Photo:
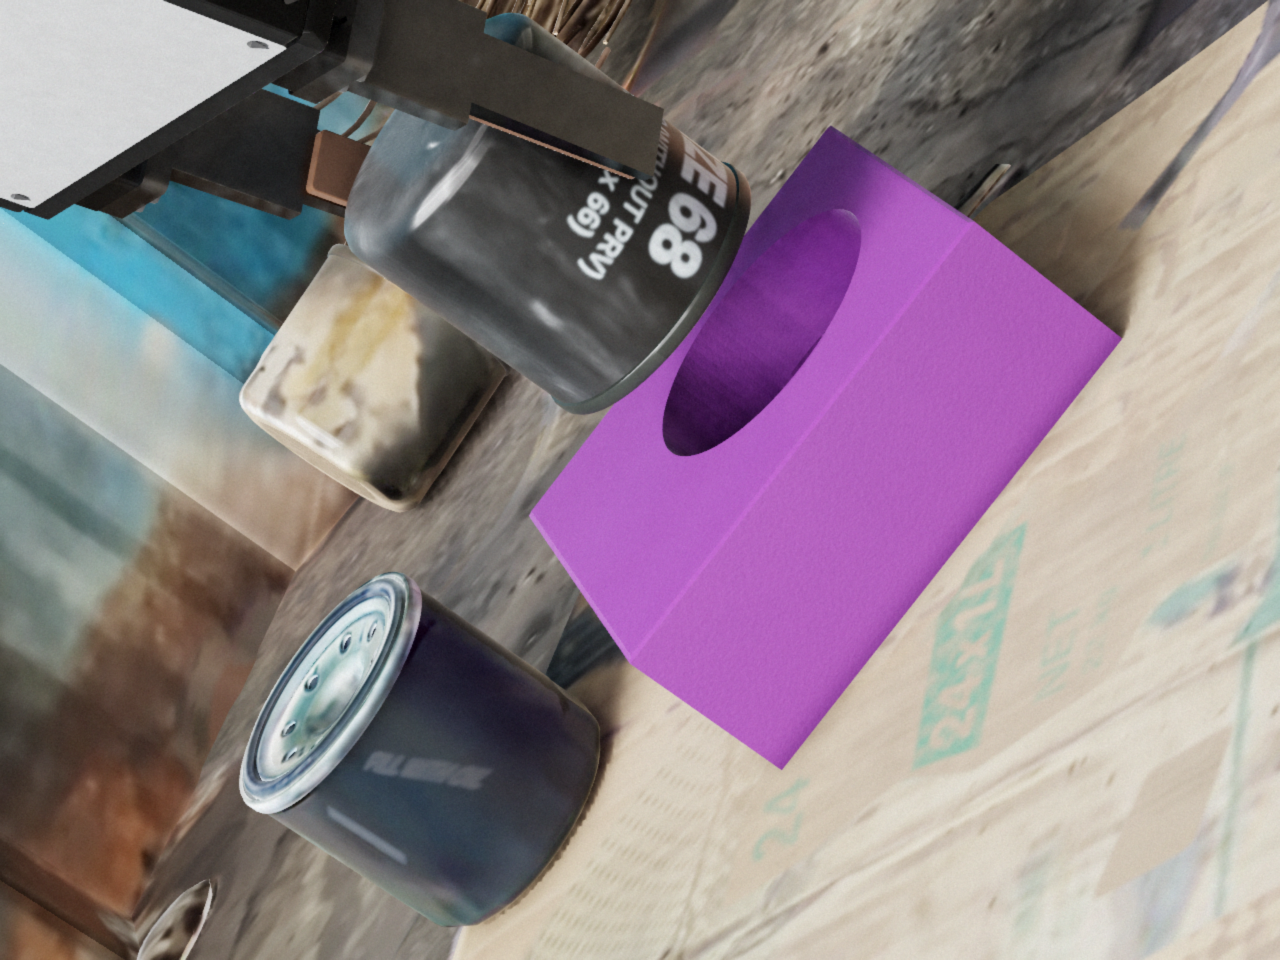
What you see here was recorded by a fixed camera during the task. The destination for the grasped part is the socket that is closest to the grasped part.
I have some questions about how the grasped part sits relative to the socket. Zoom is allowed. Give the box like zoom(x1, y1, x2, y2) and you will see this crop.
zoom(260, 0, 1020, 760)
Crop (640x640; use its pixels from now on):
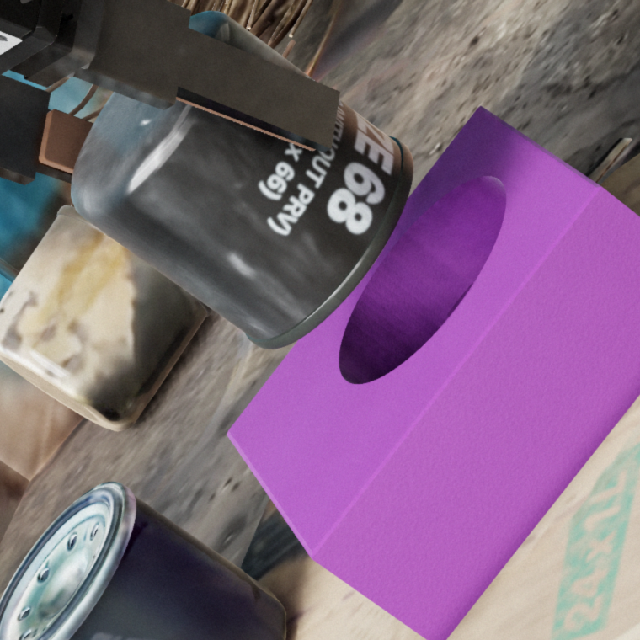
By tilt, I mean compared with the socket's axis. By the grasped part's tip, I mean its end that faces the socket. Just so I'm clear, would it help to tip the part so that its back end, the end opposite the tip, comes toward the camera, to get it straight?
No
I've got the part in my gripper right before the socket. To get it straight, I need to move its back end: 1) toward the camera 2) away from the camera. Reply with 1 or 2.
2
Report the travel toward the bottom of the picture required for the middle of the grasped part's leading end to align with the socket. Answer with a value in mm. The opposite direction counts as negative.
-7.3
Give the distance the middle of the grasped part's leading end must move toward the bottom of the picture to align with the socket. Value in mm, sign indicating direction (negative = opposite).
-7.3
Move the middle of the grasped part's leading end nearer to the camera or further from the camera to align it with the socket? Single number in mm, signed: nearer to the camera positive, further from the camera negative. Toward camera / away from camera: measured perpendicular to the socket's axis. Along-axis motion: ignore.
-3.0
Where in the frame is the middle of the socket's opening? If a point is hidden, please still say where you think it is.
(421, 279)
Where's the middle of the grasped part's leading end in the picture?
(335, 248)
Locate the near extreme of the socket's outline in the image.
(457, 306)
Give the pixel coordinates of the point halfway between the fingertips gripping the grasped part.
(254, 157)
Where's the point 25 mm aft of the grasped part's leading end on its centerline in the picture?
(265, 197)
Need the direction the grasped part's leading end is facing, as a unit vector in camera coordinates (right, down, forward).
[0.76, 0.54, 0.37]
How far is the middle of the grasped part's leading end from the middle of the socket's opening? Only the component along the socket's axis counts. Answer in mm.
26.2 mm
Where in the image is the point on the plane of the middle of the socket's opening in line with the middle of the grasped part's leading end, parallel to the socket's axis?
(408, 302)
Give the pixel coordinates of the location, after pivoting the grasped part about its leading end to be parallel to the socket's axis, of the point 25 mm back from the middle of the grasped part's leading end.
(265, 195)
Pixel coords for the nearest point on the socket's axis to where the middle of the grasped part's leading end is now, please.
(349, 224)
